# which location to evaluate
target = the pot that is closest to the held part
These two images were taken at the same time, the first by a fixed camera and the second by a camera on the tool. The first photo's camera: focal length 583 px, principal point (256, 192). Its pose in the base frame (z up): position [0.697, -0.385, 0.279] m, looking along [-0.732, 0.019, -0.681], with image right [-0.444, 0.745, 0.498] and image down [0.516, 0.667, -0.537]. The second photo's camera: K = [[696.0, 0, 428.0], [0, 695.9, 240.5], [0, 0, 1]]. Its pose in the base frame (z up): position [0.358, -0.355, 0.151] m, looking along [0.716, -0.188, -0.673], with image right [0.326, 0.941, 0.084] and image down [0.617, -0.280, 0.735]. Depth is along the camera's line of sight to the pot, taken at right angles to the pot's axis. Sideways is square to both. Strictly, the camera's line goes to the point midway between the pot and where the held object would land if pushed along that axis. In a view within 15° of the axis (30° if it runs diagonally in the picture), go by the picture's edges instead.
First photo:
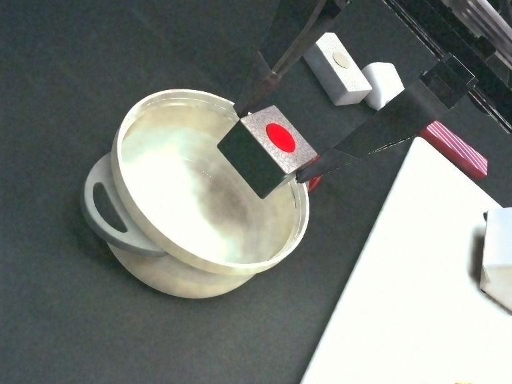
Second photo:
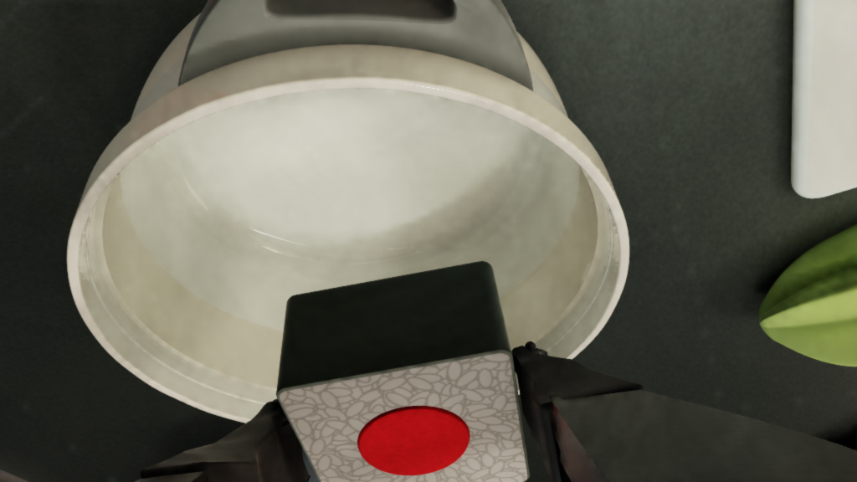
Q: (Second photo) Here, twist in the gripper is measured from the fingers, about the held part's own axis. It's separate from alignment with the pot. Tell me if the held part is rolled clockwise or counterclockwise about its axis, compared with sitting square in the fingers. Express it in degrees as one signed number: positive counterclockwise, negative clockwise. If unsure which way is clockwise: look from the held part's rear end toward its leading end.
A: -1

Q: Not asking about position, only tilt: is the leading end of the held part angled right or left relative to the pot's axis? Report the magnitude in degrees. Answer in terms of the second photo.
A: 0 deg

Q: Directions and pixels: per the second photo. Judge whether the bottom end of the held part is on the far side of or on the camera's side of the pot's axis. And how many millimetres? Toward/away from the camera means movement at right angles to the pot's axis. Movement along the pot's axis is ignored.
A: Camera's side, 8.7 mm

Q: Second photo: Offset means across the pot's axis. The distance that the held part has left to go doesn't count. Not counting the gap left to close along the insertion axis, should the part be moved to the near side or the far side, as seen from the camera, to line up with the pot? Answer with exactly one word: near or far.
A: far

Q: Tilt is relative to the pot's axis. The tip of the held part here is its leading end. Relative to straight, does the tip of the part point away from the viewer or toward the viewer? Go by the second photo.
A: away
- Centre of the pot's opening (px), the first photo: (220, 171)
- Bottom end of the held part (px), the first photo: (255, 163)
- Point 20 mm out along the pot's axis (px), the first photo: (238, 149)
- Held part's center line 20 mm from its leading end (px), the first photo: (278, 140)
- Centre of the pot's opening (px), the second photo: (360, 306)
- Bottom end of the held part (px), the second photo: (406, 343)
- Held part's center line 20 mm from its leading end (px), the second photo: (413, 431)
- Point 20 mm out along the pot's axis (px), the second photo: (362, 387)
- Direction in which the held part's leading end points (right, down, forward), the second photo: [-0.08, -0.63, 0.77]
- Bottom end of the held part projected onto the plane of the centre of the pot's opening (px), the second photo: (401, 278)
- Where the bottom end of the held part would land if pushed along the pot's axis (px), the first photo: (240, 180)

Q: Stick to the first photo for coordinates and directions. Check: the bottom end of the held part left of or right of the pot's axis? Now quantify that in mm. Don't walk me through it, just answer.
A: Right, 11.6 mm

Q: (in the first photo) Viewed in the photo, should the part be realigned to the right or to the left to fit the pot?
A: Left
